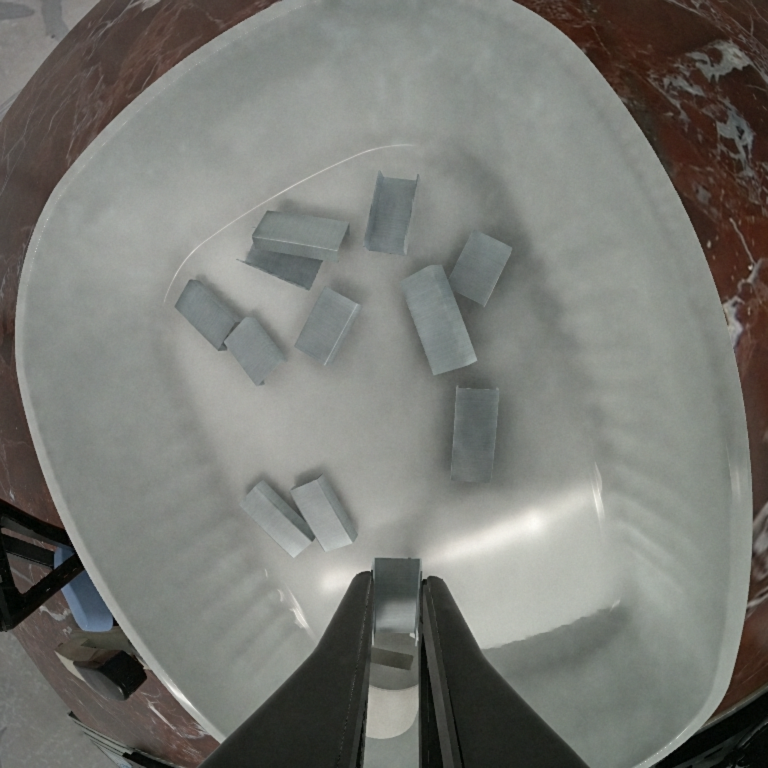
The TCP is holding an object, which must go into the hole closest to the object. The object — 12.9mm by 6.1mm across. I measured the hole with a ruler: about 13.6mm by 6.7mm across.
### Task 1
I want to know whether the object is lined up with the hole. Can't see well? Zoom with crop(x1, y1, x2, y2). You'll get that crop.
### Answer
crop(290, 550, 470, 730)
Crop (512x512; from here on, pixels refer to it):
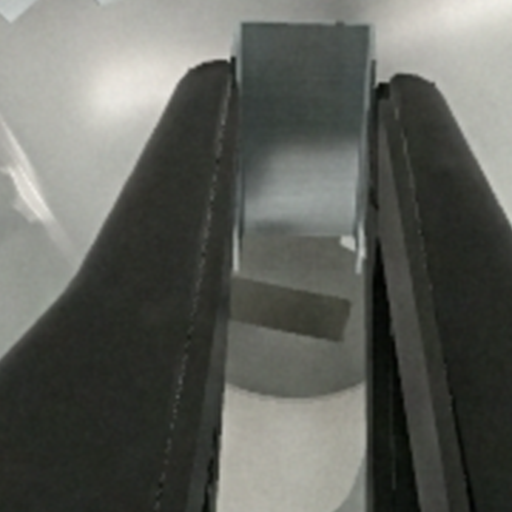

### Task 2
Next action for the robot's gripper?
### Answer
Swing the object's rear end 6 degrees to the right, pivoting on its leading end. Twist it 9 degrees clockwise, as seen from its rear end. Shift the object 0.0021 m toward the viewer. Then guide it straight in.
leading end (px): [297, 252]
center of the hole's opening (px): [285, 309]
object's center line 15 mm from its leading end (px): [301, 153]
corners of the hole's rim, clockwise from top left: [231, 275], [352, 299], [343, 343], [216, 316]
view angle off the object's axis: 43 degrees
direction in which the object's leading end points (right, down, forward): [-0.01, 0.99, 0.15]
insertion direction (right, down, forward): [-0.11, 0.98, 0.14]
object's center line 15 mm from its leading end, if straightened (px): [317, 153]
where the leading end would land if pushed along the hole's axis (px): [288, 296]
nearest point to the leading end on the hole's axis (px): [294, 265]
